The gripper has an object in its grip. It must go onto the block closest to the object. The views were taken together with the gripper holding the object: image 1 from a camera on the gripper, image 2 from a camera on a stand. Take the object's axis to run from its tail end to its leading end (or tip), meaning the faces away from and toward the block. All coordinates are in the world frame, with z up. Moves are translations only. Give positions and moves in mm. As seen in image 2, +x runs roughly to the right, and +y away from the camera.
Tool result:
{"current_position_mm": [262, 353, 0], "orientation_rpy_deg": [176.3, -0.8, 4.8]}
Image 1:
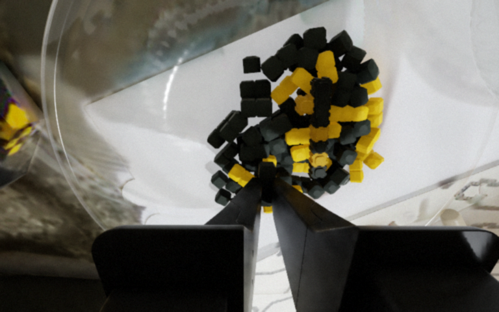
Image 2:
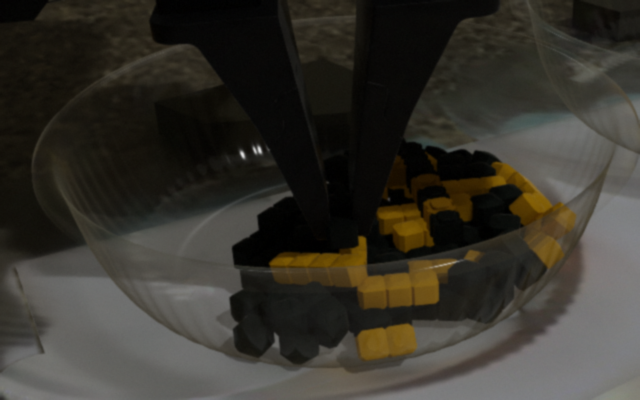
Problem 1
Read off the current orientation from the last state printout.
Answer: [176.3, -0.8, 4.8]
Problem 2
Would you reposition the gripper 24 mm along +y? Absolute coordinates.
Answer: [262, 377, 0]
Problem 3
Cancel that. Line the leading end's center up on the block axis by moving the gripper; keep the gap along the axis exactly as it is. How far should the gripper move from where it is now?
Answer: [2, 3, 0]
